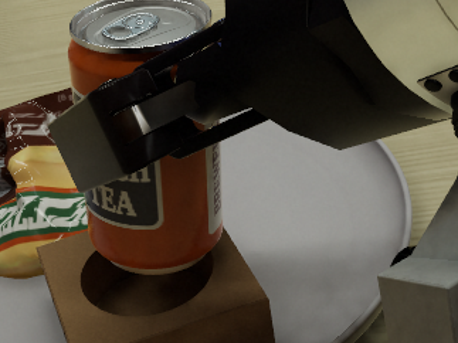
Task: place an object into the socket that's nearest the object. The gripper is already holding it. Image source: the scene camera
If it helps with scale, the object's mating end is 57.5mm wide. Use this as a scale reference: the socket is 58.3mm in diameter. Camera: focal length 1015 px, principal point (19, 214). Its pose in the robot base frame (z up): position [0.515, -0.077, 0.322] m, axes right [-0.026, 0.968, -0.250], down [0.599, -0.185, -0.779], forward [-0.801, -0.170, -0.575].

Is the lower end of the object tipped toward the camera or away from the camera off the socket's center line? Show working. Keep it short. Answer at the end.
If it were straight, the object would be seen about 51° from end-on
It's seen about 55° from end-on
Its tail end leans 55 - 51 = 4° away from the camera, so its lower end points toward the camera
Answer: Toward

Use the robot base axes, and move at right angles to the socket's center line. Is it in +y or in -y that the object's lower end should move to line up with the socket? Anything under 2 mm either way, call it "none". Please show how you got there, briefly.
Move right ≈ -7.0 mm, along [-0.07, 1.00, 0.00]
Move away from the camera ≈ -8.1 mm, along [-1.00, -0.07, 0.00]
y: -7.0 × 1.0 + -8.1 × -0.07 = -6.4 mm
Answer: -y

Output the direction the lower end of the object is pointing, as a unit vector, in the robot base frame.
[0.06, -0.12, -0.99]

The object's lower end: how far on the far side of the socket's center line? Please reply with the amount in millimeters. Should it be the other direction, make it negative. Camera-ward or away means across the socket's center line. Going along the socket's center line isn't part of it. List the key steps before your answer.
Lower end at (156, 243), socket at (145, 269)
Gap along the axis ≈ 6.2 mm
Pushed straight in, it lands at (158, 254)
Its miss has a component of 11.9 px away from the camera
Scale that way ≈ 1.47 px/mm
Offset = 11.9 / 1.47 = 8.1 mm
Answer: 8.1

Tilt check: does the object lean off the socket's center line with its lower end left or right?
Left

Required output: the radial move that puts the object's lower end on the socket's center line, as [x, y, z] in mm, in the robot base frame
[8.6, -6.4, 0.0]

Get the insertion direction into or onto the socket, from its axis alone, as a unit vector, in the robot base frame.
[0.00, 0.00, -1.00]
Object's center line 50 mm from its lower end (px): (149, 144)
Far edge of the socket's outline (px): (137, 229)
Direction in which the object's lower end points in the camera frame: [0.13, 0.83, 0.54]
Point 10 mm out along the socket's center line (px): (141, 252)
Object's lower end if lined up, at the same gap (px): (143, 258)
